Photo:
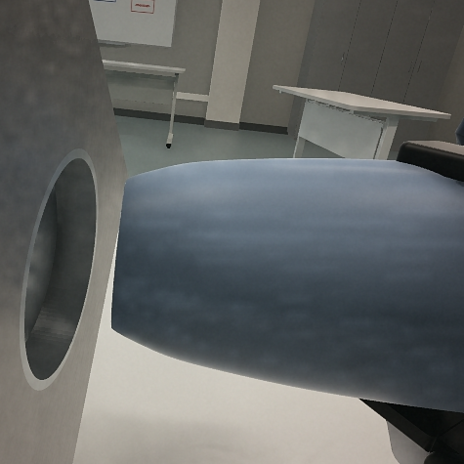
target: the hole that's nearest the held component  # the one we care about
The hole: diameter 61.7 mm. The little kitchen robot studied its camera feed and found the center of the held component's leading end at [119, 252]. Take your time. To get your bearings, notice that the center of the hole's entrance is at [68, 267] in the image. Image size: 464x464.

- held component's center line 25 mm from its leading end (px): [198, 260]
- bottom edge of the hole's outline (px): [49, 376]
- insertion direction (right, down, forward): [-0.99, -0.14, 0.09]
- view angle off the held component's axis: 87.7 degrees
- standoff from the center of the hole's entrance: 12 mm
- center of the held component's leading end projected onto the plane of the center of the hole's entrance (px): [82, 247]

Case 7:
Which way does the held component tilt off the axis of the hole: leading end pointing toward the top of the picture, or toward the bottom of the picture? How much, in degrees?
down, 3.1 degrees

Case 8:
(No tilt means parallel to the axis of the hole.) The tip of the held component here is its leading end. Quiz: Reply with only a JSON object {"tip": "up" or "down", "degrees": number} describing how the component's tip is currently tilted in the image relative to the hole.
{"tip": "down", "degrees": 3.1}

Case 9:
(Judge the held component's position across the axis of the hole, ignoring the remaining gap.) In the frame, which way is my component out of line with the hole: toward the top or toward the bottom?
top

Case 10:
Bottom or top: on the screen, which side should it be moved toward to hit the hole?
bottom

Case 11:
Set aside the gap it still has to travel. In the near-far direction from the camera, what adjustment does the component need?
Move it nearer the camera.

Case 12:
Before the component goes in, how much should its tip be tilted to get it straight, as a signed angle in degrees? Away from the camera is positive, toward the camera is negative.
+6.6°

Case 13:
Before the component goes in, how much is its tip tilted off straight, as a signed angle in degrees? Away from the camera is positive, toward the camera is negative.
-6.6°
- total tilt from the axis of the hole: 7.3 degrees
